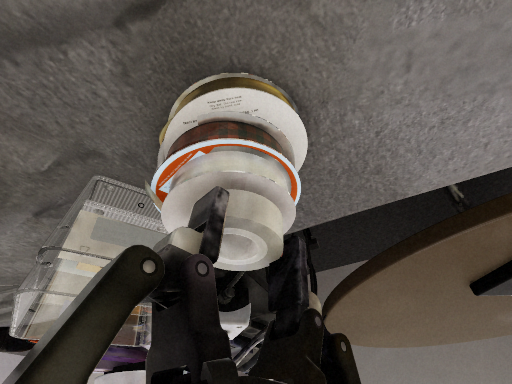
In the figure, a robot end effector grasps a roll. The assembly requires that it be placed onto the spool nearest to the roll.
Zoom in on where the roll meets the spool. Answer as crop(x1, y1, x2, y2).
crop(120, 90, 370, 340)
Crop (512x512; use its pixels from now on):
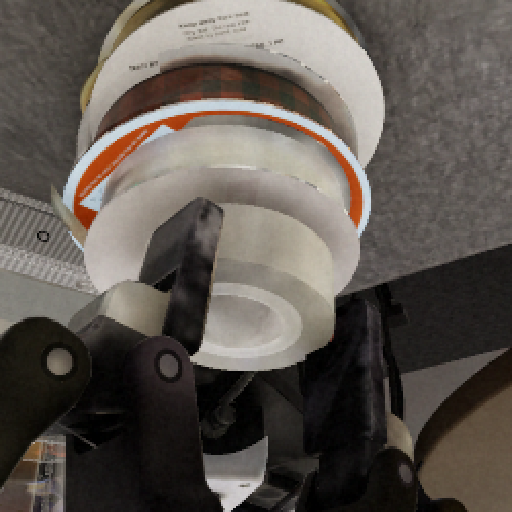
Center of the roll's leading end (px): (240, 267)
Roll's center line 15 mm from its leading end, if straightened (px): (242, 313)
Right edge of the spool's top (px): (359, 261)
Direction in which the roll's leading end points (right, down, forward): [0.06, -0.73, 0.68]

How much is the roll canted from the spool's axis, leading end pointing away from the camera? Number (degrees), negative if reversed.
1
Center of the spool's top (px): (225, 265)
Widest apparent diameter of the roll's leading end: 190 px
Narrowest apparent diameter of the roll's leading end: 113 px

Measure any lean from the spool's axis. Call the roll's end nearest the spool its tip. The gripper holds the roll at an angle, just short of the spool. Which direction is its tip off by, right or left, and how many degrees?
Right, 8 degrees

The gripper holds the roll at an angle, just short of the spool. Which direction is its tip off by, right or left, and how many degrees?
Right, 8 degrees
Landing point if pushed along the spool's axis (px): (239, 248)

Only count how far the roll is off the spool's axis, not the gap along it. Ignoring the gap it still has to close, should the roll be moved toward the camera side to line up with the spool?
No

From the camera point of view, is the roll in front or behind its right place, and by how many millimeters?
In front, 8.3 mm
